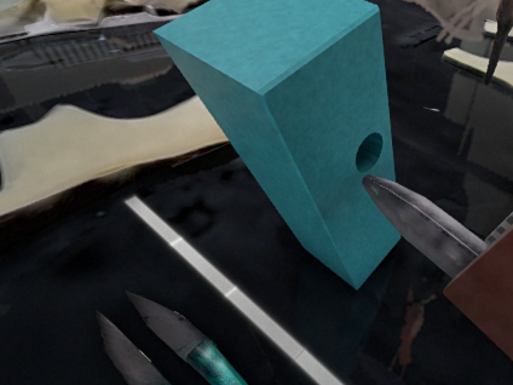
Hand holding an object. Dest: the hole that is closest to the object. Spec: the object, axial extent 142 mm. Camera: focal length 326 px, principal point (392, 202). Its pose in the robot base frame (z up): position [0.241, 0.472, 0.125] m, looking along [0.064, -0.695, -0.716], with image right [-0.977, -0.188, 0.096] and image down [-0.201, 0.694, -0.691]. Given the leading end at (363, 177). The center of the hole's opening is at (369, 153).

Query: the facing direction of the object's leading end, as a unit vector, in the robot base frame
[0.86, -0.50, 0.12]

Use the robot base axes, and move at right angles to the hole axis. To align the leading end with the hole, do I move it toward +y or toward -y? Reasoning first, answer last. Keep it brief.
Move toward the bottom of the picture ≈ -6.0 mm, along [0.33, 0.65, -0.68]
Move further from the camera ≈ -0.3 mm, along [-0.31, -0.61, -0.73]
y: -6.0 × 0.65 + -0.3 × -0.61 = -3.7 mm
So: -y

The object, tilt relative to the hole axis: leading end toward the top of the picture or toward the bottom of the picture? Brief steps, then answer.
Leading end at (363, 177)
20 mm back along its center line: (424, 227)
If it were straight, that would be at (429, 218)
The difference has a component of 10.5 px toward the bottom of the picture
At about 4.39 px/mm, that's 10.5 / 4.39 = 2.4 mm
Its back end leans asin(2.4 / 20) = 7° that way, so its leading end points toward the top of the picture
So: up

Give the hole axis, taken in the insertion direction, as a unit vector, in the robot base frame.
[0.89, -0.45, 0.00]

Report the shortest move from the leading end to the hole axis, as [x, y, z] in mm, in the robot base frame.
[-1.9, -3.7, 4.3]

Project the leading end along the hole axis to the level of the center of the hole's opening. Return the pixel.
(357, 174)
